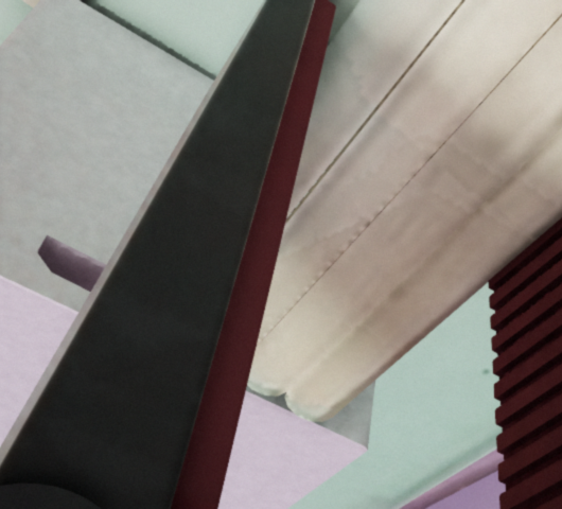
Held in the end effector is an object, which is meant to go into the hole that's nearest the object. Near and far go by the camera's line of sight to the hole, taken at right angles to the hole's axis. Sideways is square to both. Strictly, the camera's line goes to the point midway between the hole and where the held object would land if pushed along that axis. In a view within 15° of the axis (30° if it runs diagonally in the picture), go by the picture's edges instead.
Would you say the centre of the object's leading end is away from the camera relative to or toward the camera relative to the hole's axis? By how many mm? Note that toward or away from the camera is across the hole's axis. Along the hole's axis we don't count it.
toward, 5 mm
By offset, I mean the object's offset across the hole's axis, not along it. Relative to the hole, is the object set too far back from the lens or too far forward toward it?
Too far forward toward the lens, 5 mm.
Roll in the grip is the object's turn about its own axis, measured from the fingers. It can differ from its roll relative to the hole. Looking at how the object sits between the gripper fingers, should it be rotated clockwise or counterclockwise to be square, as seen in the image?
Counterclockwise
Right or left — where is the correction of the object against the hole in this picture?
Left
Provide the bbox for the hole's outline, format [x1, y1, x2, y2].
[38, 236, 259, 366]
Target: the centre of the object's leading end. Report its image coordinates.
(226, 361)
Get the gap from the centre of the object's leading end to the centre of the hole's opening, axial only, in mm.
6 mm
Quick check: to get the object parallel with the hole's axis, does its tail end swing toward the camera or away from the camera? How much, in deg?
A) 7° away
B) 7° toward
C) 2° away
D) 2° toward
D
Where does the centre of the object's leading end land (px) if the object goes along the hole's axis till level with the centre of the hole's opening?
(212, 376)
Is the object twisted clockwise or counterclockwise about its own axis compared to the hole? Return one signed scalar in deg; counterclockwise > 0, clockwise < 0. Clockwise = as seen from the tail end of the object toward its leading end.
-10
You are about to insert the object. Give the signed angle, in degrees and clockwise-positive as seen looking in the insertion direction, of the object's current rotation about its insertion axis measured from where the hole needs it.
+10°
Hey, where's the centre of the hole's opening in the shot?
(152, 305)
